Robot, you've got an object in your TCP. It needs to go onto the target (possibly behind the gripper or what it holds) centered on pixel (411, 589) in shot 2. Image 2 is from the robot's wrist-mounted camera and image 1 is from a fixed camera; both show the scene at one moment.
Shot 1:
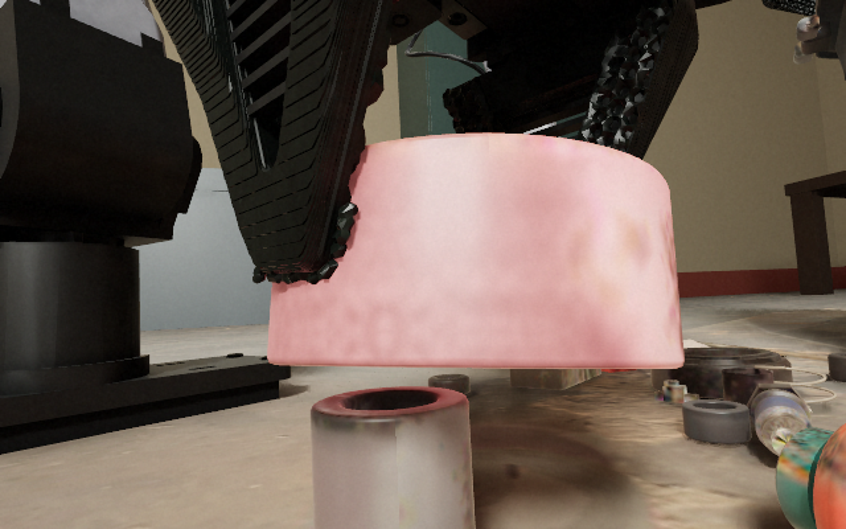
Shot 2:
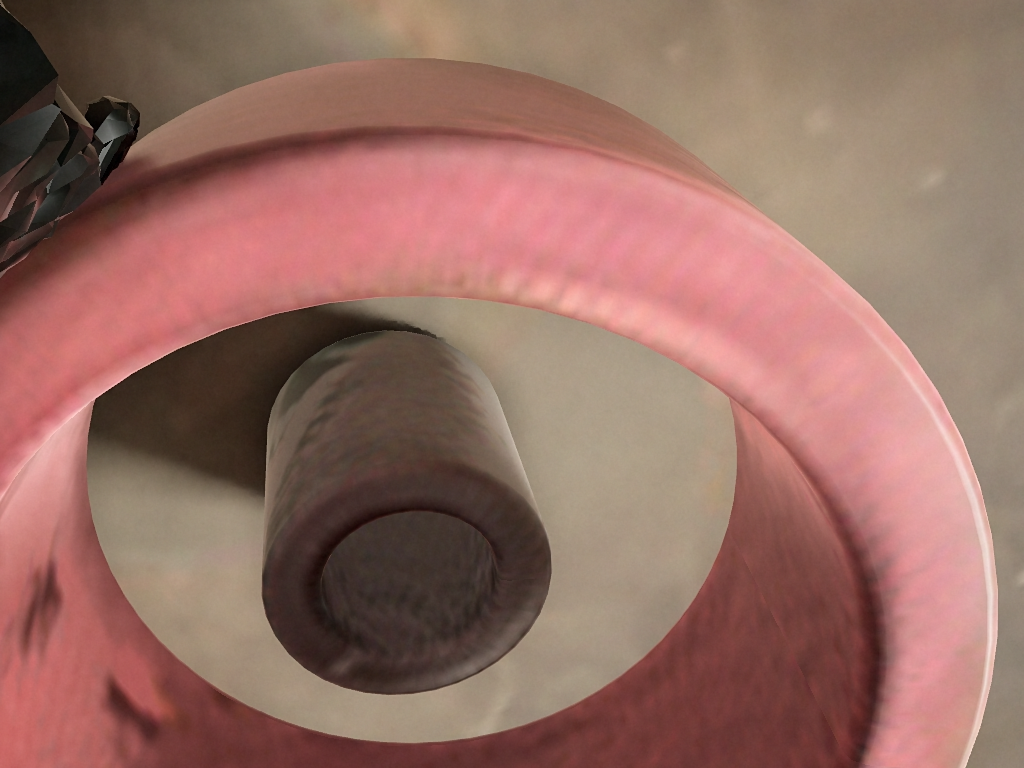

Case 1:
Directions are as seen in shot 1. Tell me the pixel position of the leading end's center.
(468, 366)
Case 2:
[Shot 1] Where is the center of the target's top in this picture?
(390, 398)
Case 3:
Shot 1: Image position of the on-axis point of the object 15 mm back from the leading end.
(467, 284)
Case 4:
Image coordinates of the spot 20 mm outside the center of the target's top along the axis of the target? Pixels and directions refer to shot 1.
(385, 286)
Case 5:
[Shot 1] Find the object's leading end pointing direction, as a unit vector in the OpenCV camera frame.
[-0.01, 0.98, -0.19]
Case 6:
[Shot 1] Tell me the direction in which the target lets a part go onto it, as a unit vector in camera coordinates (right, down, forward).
[0.05, 1.00, -0.08]
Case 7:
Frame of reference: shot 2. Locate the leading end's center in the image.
(420, 489)
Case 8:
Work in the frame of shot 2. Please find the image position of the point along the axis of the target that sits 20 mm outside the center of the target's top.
(437, 752)
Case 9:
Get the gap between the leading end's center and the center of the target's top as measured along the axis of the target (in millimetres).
5
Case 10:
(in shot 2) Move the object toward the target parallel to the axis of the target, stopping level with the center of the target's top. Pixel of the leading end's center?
(414, 459)
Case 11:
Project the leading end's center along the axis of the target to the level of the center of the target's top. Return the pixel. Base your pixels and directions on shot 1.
(469, 393)
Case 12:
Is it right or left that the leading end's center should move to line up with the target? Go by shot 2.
left
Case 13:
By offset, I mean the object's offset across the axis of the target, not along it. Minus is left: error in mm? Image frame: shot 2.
2 mm
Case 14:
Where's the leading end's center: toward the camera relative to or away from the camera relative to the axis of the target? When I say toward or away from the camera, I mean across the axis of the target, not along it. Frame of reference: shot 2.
toward
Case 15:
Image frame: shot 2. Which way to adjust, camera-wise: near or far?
Far.
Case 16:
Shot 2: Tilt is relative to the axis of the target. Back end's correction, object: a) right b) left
a
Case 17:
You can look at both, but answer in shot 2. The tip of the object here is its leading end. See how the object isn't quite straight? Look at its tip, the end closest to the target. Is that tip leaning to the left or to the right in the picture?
Right
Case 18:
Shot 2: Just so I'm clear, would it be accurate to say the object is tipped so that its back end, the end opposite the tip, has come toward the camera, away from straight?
Yes
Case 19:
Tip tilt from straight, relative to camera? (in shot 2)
5° away from the camera.
